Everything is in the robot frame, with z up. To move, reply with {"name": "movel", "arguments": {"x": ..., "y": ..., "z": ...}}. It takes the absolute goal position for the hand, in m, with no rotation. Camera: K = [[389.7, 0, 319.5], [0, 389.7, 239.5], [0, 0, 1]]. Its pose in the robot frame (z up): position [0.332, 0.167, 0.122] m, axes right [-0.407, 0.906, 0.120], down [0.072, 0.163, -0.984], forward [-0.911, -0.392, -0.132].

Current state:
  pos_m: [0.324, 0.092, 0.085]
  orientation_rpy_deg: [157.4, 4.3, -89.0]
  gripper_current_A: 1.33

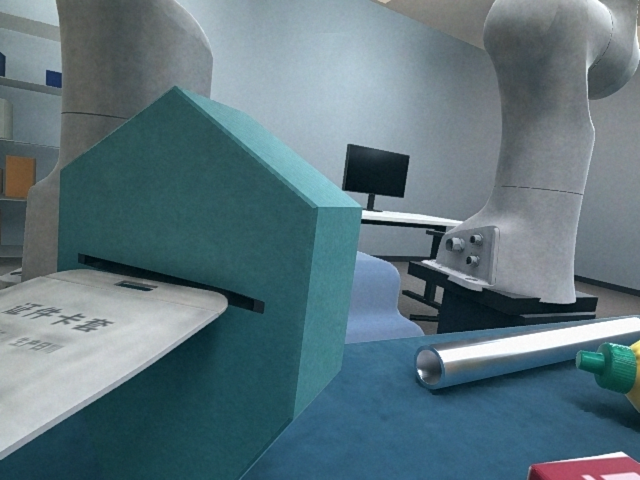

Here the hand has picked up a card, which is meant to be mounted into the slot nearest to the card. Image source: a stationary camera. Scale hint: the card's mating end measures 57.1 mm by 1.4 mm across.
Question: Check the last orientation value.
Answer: [157.4, 4.3, -89.0]
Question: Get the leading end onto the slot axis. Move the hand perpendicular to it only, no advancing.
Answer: {"name": "movel", "arguments": {"x": 0.324, "y": 0.092, "z": 0.085}}
